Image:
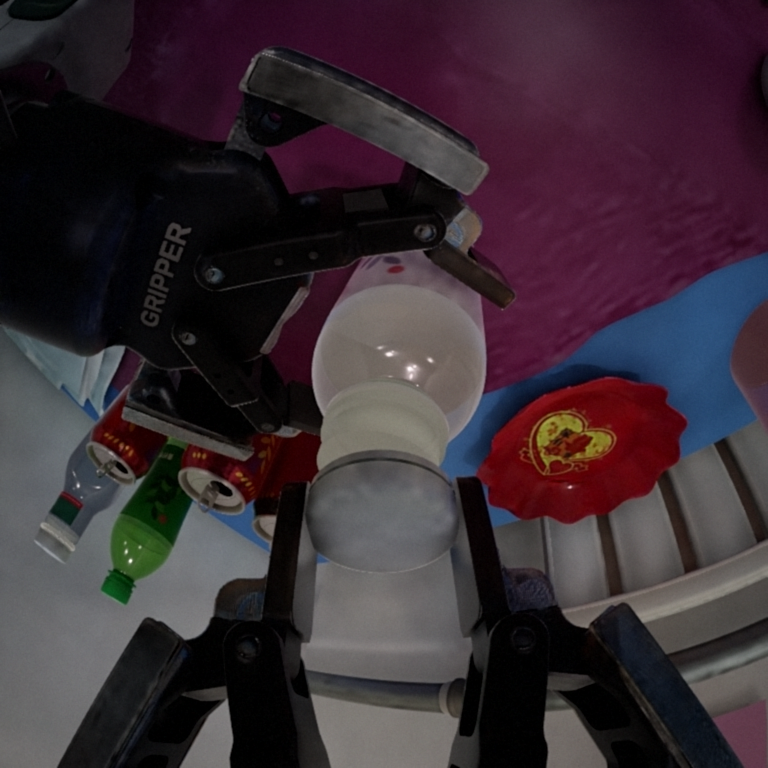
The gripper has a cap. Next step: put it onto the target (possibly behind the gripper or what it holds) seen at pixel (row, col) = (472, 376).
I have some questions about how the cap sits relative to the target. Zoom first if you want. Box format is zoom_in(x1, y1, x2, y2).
zoom_in(250, 350, 510, 610)
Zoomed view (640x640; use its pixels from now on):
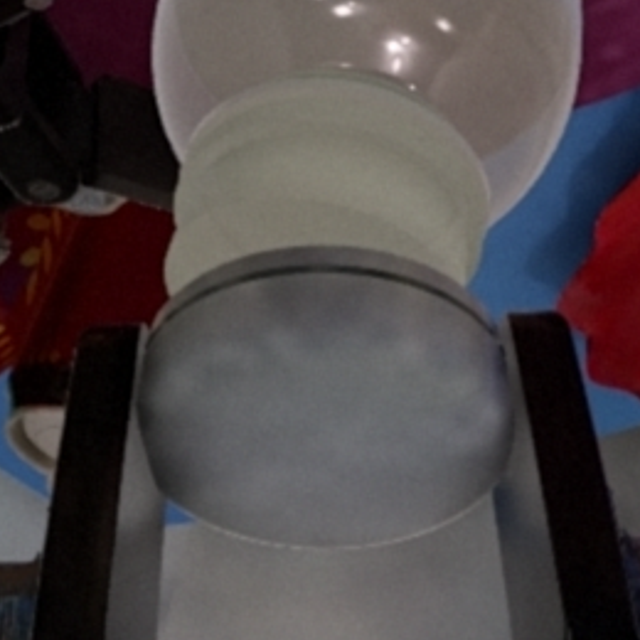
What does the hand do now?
Tilt the cap's rear end 7.0° to the left and 8.0° further from the camera, pivoting on its leading end. Move the cap 3.0 mm to the left. Then push it straight on.
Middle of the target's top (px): (311, 302)
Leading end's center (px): (324, 375)
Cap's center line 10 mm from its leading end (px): (323, 449)
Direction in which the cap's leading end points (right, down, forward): [0.01, -0.54, 0.84]
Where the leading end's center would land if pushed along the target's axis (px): (337, 305)
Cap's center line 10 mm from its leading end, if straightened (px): (309, 454)
